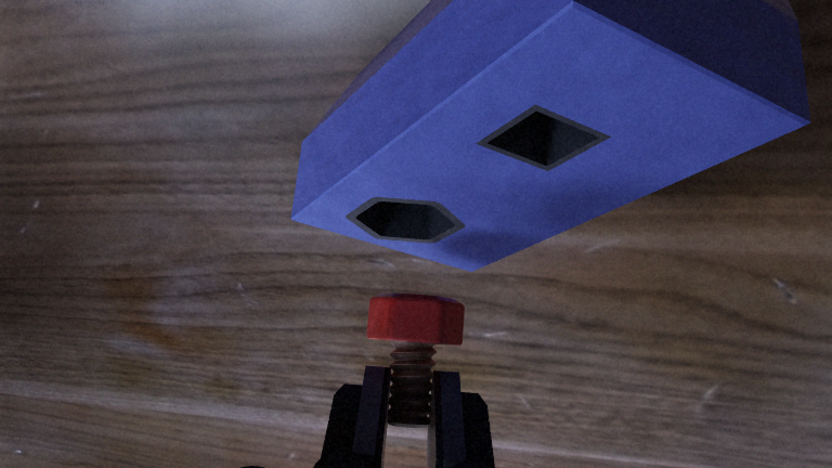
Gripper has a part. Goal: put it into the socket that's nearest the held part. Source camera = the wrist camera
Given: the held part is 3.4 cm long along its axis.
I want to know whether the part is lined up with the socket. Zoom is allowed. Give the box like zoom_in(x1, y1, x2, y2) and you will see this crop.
zoom_in(320, 118, 670, 468)
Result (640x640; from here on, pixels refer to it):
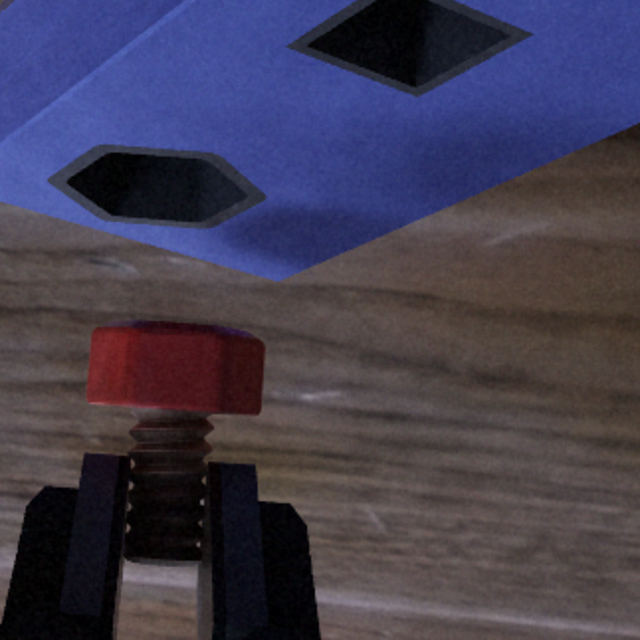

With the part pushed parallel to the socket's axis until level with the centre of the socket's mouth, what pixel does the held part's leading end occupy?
(188, 209)

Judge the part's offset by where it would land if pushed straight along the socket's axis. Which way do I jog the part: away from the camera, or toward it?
toward

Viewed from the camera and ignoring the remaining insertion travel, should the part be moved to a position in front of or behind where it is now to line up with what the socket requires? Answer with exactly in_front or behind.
in_front

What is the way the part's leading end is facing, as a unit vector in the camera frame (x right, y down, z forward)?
[0.08, -0.99, 0.14]

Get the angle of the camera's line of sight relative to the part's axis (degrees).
86

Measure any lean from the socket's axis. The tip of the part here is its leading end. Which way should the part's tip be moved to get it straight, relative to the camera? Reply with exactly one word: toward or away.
away

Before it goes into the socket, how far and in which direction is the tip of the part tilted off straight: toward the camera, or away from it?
14° toward the camera

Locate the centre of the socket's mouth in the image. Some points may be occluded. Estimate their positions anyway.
(157, 189)

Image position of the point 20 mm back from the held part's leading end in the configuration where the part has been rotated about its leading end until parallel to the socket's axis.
(168, 462)

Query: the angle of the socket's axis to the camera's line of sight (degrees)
67

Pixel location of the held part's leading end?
(179, 326)

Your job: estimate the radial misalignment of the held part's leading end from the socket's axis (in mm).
8.4
